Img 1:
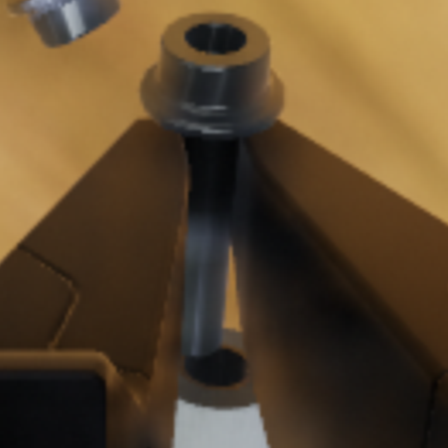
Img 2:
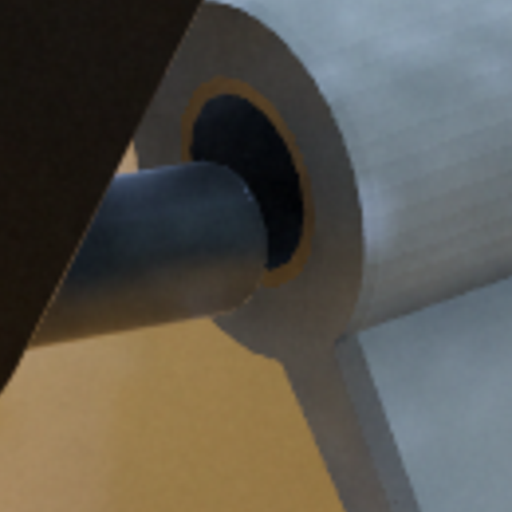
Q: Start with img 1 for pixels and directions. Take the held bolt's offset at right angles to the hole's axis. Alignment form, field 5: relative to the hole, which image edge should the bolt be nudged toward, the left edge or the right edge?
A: Right edge

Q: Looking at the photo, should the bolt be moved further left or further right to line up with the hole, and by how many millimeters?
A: Further right, 2.4 mm

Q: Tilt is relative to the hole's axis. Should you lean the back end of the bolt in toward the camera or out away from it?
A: away

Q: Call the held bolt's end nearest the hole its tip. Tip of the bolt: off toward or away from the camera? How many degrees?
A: Away, 9.7°

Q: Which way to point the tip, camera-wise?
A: Toward the camera.
